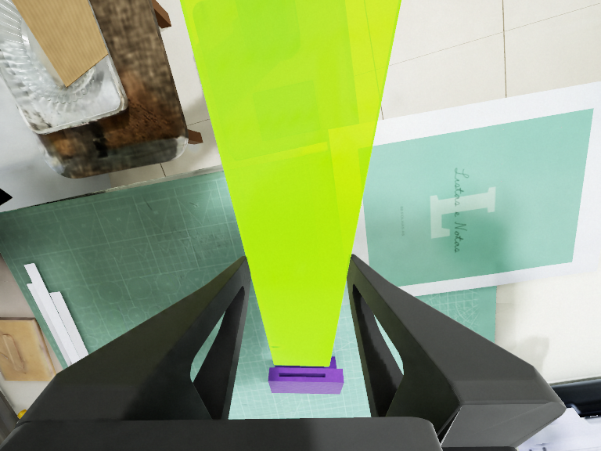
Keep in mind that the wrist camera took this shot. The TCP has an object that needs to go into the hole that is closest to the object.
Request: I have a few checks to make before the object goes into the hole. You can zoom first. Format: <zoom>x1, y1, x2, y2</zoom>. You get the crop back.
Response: <zoom>200, 220, 390, 410</zoom>
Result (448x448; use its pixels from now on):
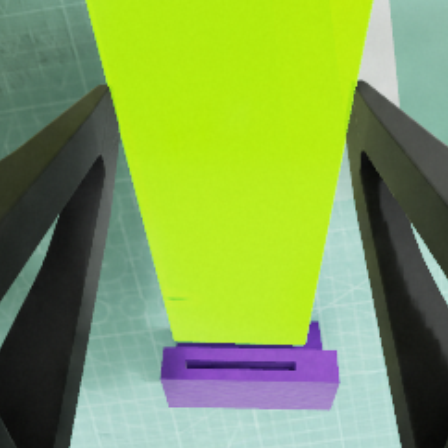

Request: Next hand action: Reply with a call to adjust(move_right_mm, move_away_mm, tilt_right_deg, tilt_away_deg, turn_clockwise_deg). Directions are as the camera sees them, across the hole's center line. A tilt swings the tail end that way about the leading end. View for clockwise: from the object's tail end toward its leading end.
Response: adjust(0.0, 7.4, 0, 1, -1)

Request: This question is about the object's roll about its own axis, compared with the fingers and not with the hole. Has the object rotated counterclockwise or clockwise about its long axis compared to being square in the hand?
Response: Clockwise
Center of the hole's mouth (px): (240, 365)
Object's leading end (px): (239, 339)
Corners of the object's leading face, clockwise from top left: (175, 333), (303, 337), (304, 345), (174, 341)
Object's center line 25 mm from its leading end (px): (238, 314)
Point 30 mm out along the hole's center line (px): (239, 341)
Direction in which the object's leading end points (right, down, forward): [0.01, 0.74, 0.67]
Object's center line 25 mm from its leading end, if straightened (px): (238, 313)
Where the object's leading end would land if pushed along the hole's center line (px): (240, 384)
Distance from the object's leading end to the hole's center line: 7.4 mm
